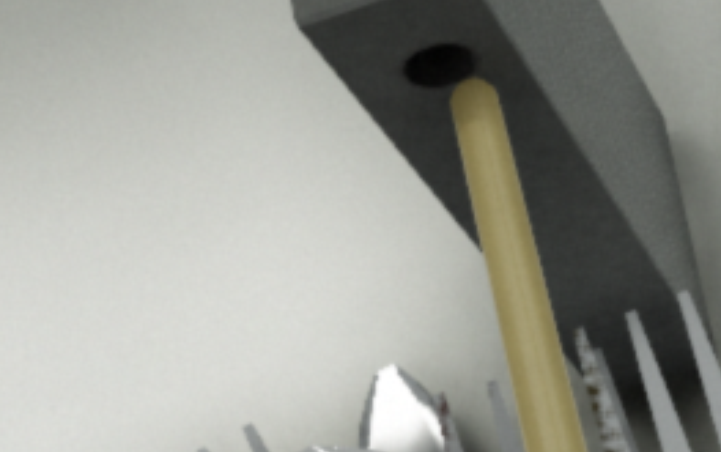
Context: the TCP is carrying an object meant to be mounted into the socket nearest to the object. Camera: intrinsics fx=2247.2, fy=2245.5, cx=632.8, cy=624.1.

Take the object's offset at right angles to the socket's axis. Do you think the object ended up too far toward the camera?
No
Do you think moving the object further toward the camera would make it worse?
No
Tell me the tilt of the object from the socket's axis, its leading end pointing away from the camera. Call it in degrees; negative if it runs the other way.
1.9
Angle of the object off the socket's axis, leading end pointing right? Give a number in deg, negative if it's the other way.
-1.9
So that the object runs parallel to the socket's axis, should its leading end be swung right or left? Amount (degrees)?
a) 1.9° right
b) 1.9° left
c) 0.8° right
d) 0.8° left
a
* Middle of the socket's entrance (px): [440, 66]
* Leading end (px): [471, 87]
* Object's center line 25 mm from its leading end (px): [532, 348]
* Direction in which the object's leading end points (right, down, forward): [-0.22, -0.92, 0.33]
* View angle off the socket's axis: 57.8°
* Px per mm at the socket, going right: 12.0
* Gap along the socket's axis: 1.5 mm
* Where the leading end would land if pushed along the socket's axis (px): [467, 71]
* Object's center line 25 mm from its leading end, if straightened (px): [523, 355]
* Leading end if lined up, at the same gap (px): [443, 82]
